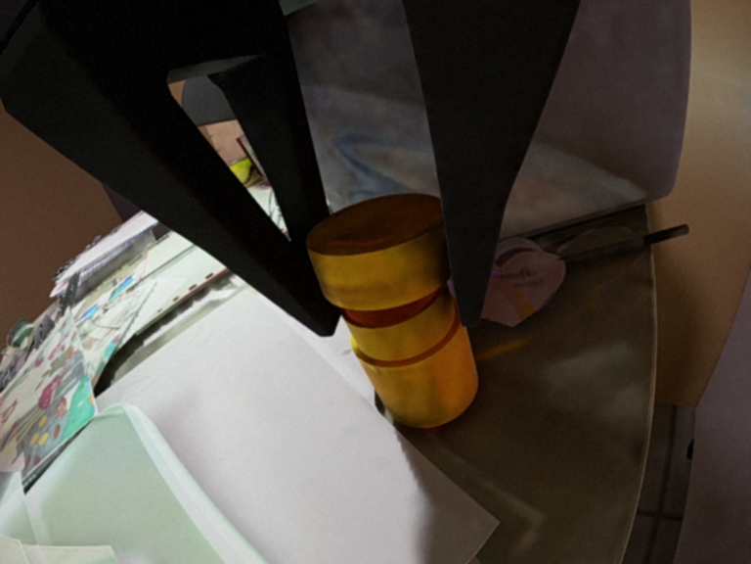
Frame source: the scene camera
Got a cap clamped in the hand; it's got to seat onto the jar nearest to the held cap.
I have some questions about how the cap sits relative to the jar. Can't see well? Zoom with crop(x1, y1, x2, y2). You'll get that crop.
crop(240, 130, 510, 400)
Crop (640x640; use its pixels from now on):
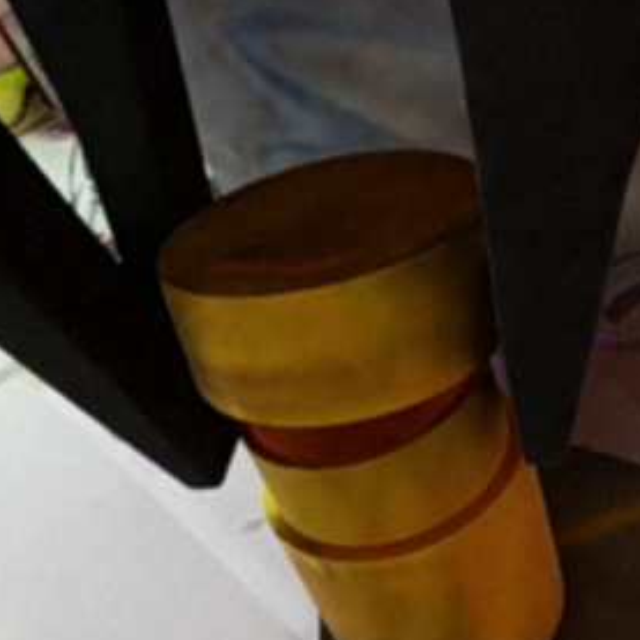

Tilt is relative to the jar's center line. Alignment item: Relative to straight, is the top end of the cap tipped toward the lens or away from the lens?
The top end is tipped 2.1° away from the lens.

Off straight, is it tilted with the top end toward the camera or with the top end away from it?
Top away

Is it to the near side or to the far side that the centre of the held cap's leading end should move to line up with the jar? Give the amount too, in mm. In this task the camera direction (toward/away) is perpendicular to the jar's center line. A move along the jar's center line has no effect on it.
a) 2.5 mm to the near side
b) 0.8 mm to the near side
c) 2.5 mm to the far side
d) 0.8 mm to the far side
c

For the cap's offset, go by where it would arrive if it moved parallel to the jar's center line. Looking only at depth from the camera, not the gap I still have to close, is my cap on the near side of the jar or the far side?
It's on the near side.
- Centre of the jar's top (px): [357, 376]
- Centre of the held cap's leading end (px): [352, 326]
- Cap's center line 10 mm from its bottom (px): [324, 221]
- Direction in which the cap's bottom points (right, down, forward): [0.24, 0.84, 0.49]
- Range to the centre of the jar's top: 7.9 cm
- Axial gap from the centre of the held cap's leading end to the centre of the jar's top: 6.7 mm
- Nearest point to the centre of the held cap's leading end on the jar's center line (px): [334, 318]
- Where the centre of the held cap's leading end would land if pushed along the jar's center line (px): [375, 386]
